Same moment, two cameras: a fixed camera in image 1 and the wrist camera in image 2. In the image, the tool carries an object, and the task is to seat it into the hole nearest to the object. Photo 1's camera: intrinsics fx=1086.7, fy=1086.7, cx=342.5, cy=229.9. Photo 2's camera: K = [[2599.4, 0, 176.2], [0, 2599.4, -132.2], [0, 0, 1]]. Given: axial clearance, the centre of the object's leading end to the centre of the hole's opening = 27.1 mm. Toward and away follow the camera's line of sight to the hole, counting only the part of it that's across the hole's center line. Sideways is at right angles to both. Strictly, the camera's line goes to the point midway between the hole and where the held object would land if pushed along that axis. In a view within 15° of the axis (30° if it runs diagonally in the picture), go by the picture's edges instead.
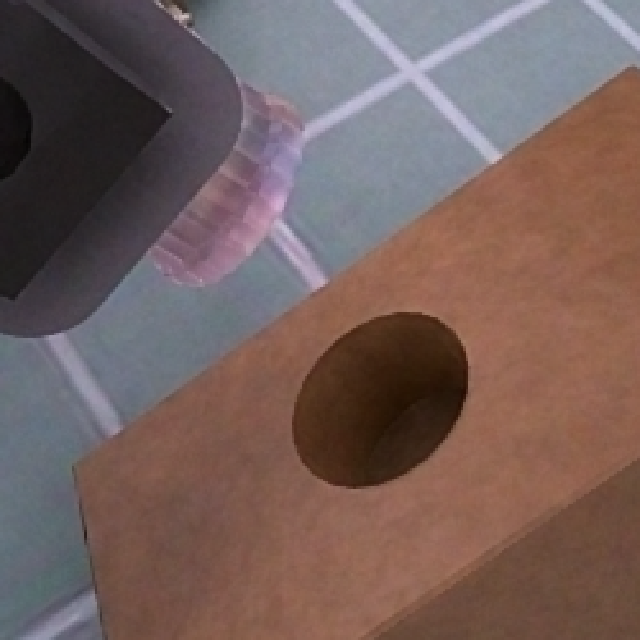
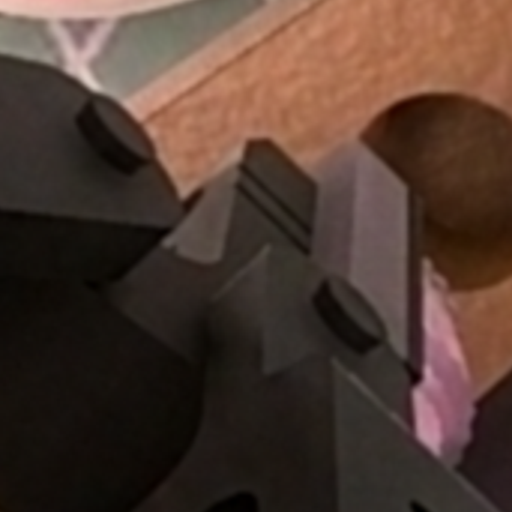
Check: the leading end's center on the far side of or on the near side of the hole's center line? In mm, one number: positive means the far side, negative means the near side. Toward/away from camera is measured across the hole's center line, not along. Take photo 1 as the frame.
0
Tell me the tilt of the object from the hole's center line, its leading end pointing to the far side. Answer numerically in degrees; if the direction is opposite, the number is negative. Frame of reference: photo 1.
-10
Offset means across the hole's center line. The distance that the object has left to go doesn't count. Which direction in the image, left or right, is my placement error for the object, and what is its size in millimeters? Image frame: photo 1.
Right, 3 mm
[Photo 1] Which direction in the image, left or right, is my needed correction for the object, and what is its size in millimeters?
Left, 3 mm
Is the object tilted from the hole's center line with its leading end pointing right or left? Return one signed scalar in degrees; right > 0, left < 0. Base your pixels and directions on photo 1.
15
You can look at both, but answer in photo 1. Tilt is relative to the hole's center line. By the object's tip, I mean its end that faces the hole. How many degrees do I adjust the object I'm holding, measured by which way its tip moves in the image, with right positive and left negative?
-15°
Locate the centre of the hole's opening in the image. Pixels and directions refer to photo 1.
(377,396)
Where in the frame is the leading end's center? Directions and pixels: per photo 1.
(240,197)
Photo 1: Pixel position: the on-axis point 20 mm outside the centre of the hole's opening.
(263,273)
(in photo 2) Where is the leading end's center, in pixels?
(354,327)
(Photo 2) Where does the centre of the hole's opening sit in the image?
(448,192)
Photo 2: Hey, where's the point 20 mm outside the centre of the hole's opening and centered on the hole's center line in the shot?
(397,274)
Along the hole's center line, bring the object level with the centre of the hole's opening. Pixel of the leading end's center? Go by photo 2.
(427,212)
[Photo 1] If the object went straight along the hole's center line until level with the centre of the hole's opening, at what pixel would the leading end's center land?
(399,375)
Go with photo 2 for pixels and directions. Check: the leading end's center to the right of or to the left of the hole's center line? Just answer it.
Left
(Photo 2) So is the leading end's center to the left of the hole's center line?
Yes
